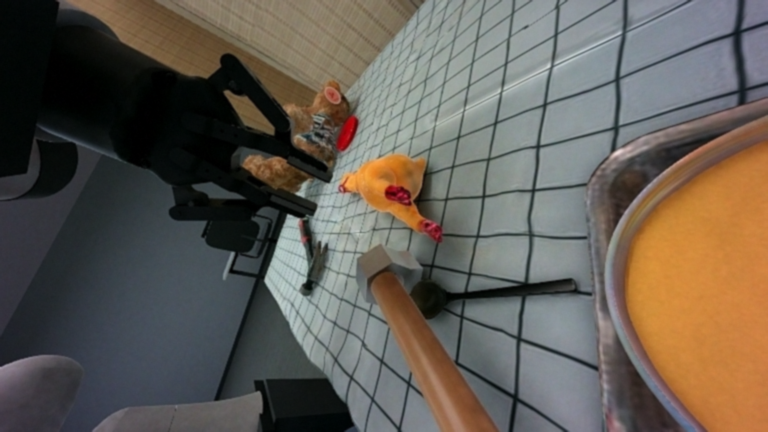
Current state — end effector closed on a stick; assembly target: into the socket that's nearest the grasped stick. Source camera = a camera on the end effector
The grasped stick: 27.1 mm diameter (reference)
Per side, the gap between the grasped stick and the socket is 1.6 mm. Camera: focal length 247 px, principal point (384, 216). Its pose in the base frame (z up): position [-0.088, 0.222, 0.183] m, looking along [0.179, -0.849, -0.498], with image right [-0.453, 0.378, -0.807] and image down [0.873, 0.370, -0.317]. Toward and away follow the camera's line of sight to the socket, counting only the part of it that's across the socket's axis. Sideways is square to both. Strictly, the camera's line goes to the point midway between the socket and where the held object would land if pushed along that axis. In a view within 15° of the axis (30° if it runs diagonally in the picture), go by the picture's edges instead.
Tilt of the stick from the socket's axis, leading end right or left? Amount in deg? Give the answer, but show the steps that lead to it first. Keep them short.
Leading end at (384, 283)
50 mm back along its center line: (408, 325)
If it were straight, that would be at (407, 324)
The difference has a component of 0.5 px right
At about 1.32 px/mm, that's 0.5 / 1.32 = 0.4 mm
Its back end leans asin(0.4 / 50) = 0° that way
=> 0°
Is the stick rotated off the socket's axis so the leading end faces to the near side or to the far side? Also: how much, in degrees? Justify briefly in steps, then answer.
Leading end at (384, 283)
50 mm back along its center line: (408, 325)
If it were straight, that would be at (407, 324)
The difference has a component of 0.7 px to the far side
At about 0.81 px/mm, that's 0.7 / 0.81 = 0.9 mm
Its back end leans asin(0.9 / 50) = 1° that way, so its leading end points to the near side
=> near side, 1°
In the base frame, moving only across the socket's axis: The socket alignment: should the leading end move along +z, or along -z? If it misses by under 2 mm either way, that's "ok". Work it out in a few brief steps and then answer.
Move right ≈ 3.6 mm, along [-0.80, 0.03, -0.60]
Move to the far side ≈ 11.6 mm, along [0.60, -0.02, -0.80]
z: 3.6 × -0.6 + 11.6 × -0.8 = -11.4 mm
=> -z
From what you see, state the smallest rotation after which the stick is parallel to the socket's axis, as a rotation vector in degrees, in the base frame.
[1, 0, 0]
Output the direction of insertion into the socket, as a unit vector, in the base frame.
[-0.04, -1.00, 0.00]
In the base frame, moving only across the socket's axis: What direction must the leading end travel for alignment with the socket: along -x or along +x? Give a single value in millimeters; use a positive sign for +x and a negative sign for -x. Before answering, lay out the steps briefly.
Move right ≈ 3.6 mm, along [-0.80, 0.03, -0.60]
Move to the far side ≈ 11.6 mm, along [0.60, -0.02, -0.80]
x: 3.6 × -0.8 + 11.6 × 0.6 = 4.1 mm
=> +4.1
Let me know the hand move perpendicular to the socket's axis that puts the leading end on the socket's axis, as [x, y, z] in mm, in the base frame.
[4.1, -0.2, -11.5]
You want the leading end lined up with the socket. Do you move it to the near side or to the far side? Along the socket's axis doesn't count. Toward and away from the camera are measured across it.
far side
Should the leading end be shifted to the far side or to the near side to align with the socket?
far side
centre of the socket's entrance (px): (390, 286)
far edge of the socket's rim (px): (395, 295)
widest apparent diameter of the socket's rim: 31 px
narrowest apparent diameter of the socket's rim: 22 px
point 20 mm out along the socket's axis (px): (398, 300)
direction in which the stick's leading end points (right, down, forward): [-0.37, -0.41, 0.83]
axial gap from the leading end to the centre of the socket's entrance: 4.3 mm
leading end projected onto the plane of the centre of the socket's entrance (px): (382, 280)
